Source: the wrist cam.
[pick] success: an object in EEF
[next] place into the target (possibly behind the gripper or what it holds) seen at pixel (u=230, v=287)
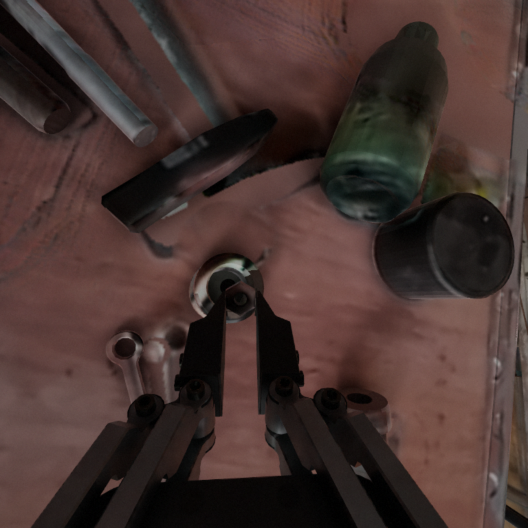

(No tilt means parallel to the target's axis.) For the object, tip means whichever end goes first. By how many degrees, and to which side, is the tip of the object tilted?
12° to the right
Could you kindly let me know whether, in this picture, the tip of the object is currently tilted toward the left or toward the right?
The tip is tilted toward the right.
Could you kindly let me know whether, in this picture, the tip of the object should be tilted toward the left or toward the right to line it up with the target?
The tip should be tilted toward the left.
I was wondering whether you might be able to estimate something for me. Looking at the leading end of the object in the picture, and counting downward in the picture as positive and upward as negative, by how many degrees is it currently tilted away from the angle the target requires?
-9°
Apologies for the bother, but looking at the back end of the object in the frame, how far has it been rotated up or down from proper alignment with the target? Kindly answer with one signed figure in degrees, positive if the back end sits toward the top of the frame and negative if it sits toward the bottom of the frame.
-9°
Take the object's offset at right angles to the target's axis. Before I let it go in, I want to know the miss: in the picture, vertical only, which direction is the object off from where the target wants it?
Down
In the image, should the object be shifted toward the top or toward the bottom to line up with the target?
Toward the top
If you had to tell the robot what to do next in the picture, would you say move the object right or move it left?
I'd say move it left.
